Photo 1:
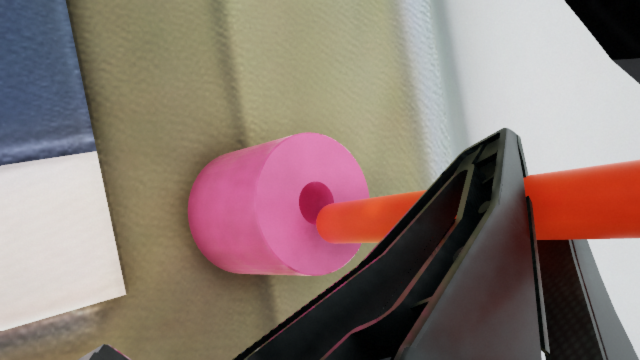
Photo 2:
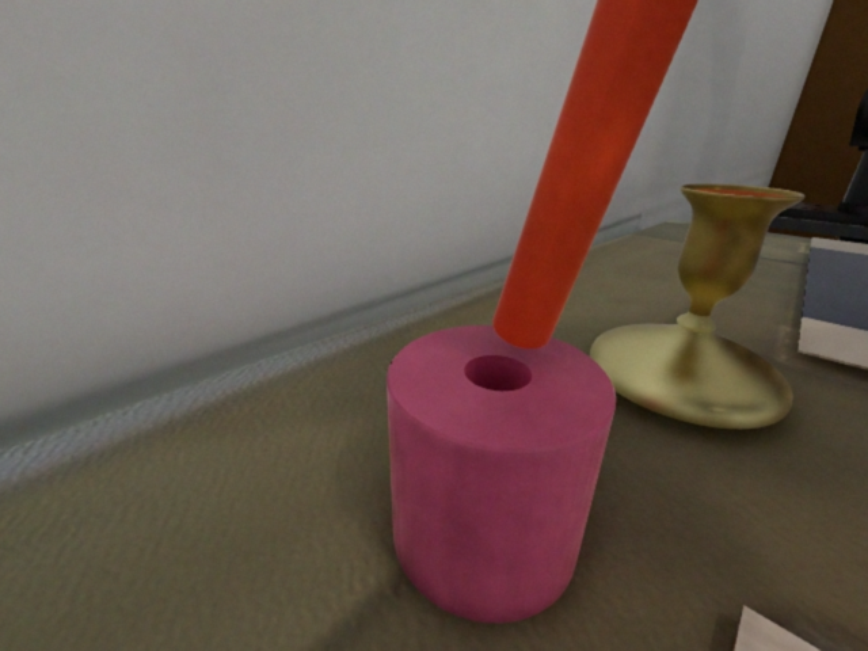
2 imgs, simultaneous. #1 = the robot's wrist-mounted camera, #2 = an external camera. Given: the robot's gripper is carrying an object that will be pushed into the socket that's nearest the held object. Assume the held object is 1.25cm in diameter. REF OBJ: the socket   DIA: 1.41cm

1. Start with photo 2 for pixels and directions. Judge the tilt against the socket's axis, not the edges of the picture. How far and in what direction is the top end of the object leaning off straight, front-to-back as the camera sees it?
9° toward the camera
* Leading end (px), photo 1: [333, 223]
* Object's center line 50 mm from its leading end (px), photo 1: [415, 216]
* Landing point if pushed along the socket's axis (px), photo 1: [320, 224]
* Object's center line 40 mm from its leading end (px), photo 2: [595, 131]
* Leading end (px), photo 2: [519, 332]
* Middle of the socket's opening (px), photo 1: [316, 203]
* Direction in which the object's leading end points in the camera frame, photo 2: [-0.17, 0.79, 0.59]
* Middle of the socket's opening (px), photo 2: [497, 371]
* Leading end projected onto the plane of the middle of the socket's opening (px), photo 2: [516, 360]
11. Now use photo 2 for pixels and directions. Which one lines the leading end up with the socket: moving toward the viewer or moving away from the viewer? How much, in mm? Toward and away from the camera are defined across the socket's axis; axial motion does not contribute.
Toward, 5.9 mm
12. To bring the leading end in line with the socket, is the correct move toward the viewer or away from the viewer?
Toward
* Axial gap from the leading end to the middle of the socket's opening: 6.9 mm
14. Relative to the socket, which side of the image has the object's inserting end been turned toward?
Left
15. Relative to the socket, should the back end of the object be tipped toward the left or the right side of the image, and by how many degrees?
Toward the left side, 11 degrees
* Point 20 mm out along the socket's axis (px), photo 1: [356, 198]
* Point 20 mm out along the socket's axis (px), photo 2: [506, 281]
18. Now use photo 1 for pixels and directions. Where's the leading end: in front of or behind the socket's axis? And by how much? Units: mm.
Behind, 0.5 mm
